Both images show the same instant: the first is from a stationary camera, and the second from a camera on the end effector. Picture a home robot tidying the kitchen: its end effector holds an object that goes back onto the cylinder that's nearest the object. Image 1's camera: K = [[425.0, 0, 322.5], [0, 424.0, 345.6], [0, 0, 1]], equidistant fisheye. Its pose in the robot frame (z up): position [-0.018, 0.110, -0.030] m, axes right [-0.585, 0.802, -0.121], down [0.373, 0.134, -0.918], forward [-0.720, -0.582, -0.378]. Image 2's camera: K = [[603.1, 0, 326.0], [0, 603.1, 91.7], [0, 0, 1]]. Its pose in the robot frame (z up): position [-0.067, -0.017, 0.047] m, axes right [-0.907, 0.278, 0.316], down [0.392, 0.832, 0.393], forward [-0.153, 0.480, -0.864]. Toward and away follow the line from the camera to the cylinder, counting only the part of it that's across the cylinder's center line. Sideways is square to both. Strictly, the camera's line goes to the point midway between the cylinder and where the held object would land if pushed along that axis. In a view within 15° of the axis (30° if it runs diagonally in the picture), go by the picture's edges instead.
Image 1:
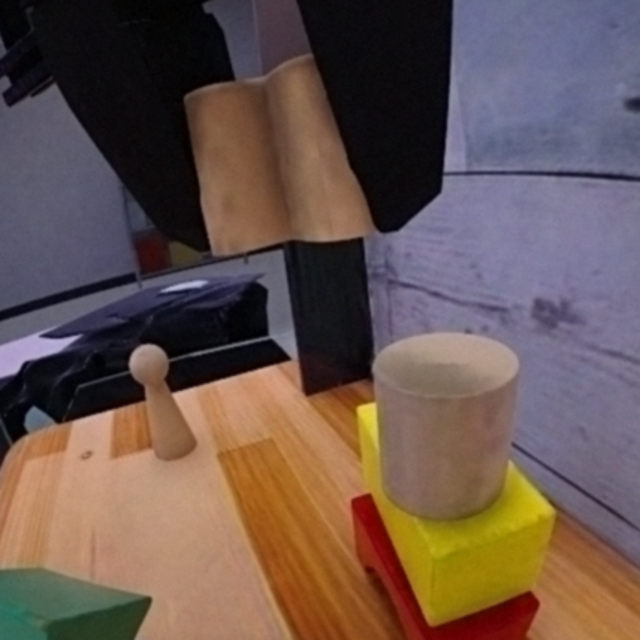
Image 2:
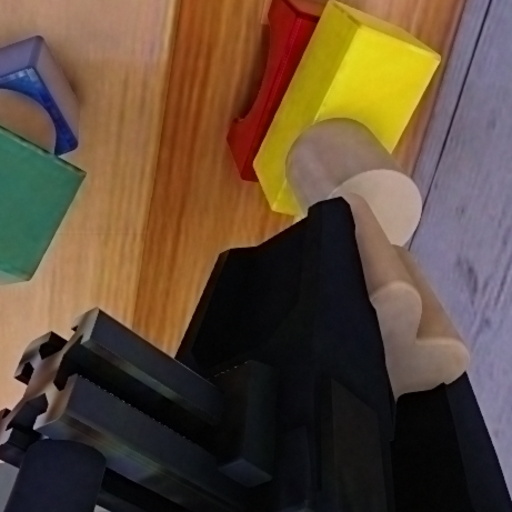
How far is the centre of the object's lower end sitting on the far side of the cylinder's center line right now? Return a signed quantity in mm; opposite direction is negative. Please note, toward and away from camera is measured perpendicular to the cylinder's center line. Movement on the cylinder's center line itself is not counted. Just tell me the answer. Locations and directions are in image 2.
-19.0

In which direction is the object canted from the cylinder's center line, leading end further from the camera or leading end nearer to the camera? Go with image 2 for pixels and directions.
further

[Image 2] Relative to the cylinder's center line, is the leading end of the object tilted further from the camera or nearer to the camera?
further

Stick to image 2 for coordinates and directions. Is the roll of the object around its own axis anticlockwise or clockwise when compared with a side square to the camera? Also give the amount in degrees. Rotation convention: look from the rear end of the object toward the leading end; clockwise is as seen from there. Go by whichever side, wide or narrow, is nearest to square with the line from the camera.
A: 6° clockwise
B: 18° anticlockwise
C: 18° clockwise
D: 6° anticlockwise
B

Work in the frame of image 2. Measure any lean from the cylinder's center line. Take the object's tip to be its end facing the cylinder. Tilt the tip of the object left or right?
Left

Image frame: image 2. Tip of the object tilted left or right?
Right
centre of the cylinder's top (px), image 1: [446, 359]
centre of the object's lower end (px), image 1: [310, 230]
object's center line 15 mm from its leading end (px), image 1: [293, 141]
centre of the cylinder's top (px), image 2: [370, 220]
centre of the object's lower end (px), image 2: [333, 268]
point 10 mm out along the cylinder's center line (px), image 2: [387, 244]
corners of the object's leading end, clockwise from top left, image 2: [236, 272], [351, 184], [421, 263], [317, 342]
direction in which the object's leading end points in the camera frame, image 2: [-0.26, -0.39, 0.88]
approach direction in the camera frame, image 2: [-0.32, -0.39, 0.86]
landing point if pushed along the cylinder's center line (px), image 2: [295, 192]
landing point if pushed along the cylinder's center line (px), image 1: [329, 376]

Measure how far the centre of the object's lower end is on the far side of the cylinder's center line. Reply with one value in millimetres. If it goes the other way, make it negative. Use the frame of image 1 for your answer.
-4.2

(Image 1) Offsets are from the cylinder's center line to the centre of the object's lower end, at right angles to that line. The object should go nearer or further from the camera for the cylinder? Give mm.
Further, 4.2 mm.
